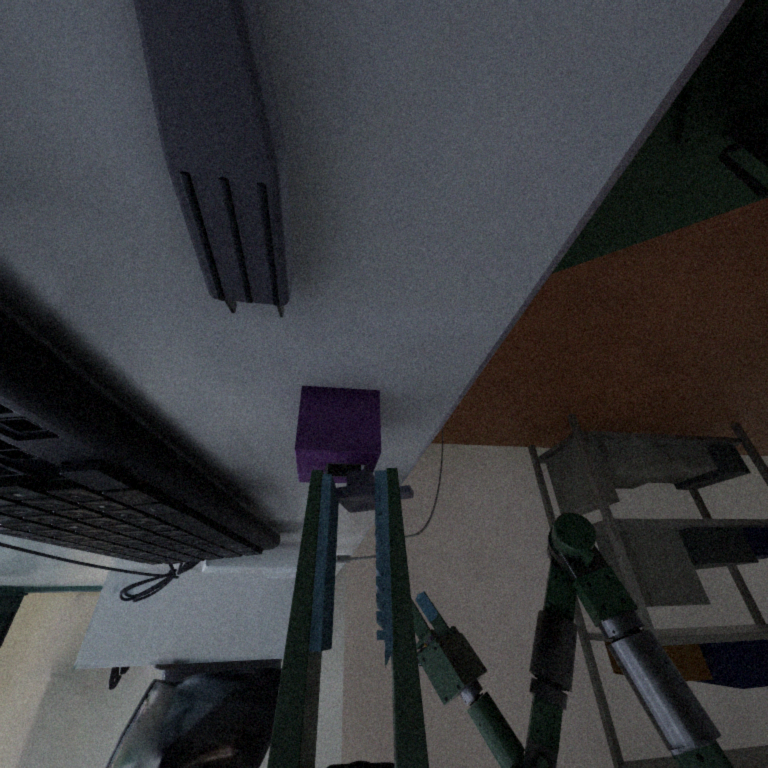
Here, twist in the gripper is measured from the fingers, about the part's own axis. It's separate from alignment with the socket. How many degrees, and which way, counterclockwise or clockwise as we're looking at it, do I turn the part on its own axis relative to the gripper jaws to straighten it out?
15 degrees clockwise
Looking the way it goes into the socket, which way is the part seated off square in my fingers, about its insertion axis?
Counterclockwise
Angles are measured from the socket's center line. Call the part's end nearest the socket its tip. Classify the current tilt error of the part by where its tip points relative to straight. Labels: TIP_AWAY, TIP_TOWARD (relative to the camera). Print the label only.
TIP_AWAY
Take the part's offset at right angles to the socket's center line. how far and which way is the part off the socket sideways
6.3 mm right
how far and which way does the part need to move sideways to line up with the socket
6.3 mm left
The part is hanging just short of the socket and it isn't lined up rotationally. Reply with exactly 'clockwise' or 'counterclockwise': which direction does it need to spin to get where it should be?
clockwise
